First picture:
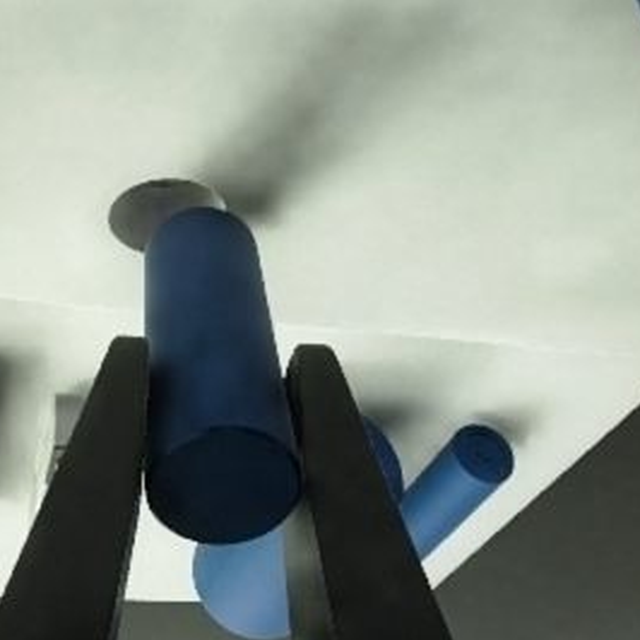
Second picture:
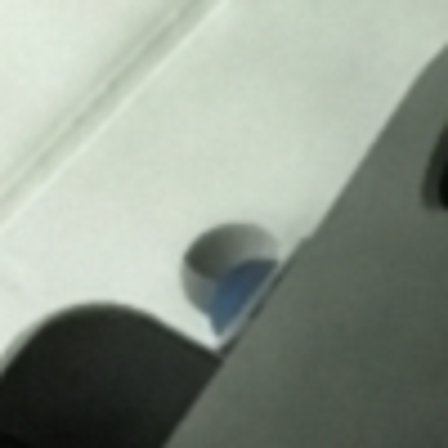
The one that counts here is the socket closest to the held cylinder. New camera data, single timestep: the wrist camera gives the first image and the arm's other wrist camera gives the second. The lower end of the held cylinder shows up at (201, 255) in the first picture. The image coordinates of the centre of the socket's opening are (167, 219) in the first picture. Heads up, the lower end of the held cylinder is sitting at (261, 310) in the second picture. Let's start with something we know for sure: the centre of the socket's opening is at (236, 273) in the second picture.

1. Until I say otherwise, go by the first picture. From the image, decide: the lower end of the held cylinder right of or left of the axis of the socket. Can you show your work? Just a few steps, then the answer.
Leading end at (201, 255), socket at (167, 219)
Gap along the axis ≈ 5.8 mm
Pushed straight in, it lands at (198, 224)
Its miss has a component of 30.9 px right
Scale that way ≈ 6.91 px/mm
Offset = 30.9 / 6.91 = 4.5 mm
Final answer: right

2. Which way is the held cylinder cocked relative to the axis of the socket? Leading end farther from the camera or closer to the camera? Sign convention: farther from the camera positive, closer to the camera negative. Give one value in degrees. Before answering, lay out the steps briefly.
If it were straight, the held cylinder would be seen about 52° from end-on
It's seen about 29° from end-on
Its back end leans 52 - 29 = 23° closer to the camera, so its leading end points farther from the camera
Final answer: +23

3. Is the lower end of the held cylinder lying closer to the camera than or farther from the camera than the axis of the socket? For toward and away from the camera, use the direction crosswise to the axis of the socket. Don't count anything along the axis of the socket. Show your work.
The first picture: leading end at (201, 255), socket at (167, 219)
The second picture: leading end at (261, 310), socket at (236, 273)
Let g be the gap along the axis, d the offset away from the first picture's camera, and s the offset to the right in the first picture
s ≈ 4.5 mm
In the first picture it looks 5.4 mm out along the axis: 0.76 g + 0.65 d - 0.01 s = 5.4
In the second picture it looks 2.6 mm across the axis (right is positive): -0.62 d + 0.78 s = 2.6
Solving: g = 5.9 mm, d = 1.5 mm
Final answer: farther

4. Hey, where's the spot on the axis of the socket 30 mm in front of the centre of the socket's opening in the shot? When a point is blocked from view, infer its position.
(176, 399)

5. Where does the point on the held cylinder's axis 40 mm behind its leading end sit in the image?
(218, 433)

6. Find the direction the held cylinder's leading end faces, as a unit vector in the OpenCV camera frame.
[-0.05, -0.52, 0.85]

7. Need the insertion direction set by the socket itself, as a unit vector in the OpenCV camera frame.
[-0.06, -0.81, 0.59]

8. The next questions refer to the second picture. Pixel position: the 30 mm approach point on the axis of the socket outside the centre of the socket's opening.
(256, 372)

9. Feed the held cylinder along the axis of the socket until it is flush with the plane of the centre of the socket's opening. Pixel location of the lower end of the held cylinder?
(257, 293)
